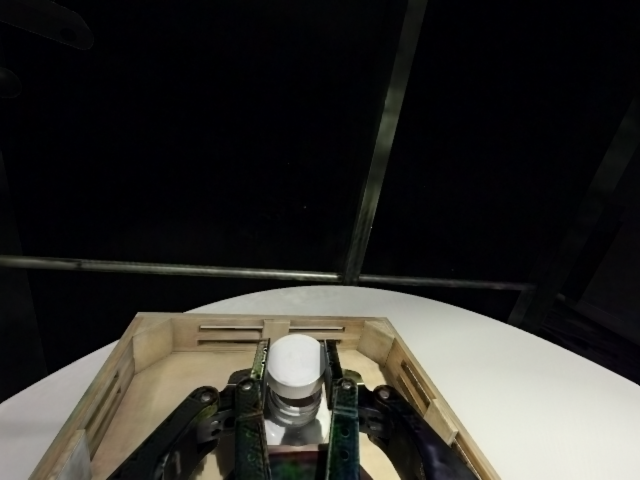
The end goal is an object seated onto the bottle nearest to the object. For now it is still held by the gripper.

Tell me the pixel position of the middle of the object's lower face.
(296, 369)
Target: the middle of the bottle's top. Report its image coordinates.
(297, 385)
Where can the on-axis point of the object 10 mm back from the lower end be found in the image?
(296, 359)
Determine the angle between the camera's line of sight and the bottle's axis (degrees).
41°
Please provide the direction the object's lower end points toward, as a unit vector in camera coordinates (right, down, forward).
[-0.08, 0.89, 0.44]
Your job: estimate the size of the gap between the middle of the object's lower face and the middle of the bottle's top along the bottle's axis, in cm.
1.3 cm
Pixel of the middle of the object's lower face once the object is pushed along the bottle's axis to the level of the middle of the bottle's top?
(292, 384)
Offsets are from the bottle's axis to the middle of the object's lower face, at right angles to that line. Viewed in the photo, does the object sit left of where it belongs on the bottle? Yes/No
Yes
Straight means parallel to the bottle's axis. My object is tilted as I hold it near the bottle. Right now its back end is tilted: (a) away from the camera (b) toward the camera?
b
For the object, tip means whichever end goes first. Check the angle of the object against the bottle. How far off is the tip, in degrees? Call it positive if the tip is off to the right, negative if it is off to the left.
+6°
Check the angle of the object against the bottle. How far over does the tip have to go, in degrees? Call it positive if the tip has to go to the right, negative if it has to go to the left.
-6°
